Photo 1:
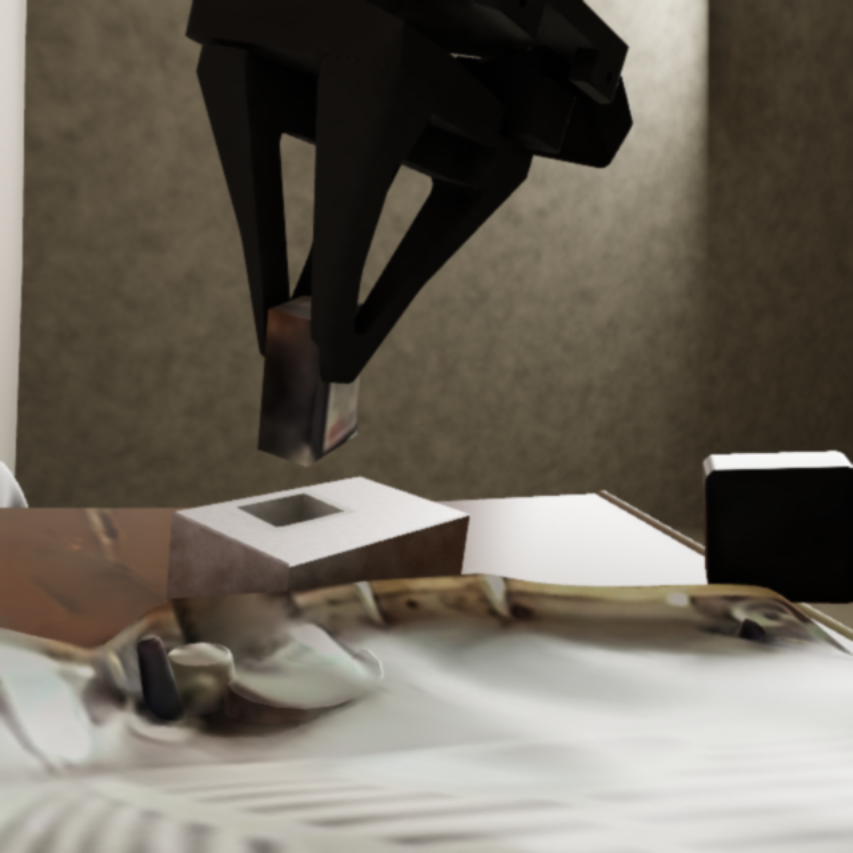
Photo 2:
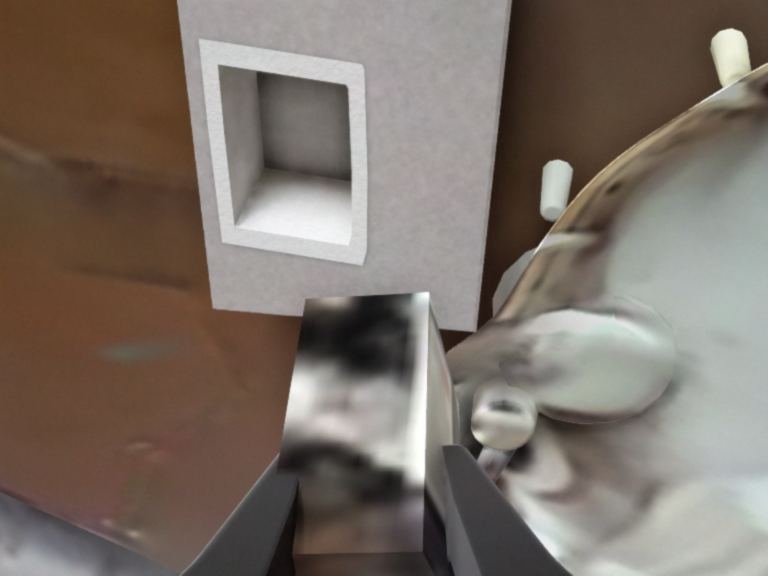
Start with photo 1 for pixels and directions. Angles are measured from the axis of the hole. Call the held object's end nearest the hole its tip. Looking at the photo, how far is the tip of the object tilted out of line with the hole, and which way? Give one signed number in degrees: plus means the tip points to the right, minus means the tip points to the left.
4.4°

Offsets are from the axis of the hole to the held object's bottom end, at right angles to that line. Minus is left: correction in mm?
-3 mm

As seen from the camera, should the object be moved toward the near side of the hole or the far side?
far

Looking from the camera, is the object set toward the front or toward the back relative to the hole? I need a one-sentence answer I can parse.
It is set toward the front.

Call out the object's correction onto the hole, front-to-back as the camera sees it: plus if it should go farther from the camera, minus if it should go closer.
+26 mm

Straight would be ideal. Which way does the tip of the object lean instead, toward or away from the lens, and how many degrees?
Away from the lens, 10.9°
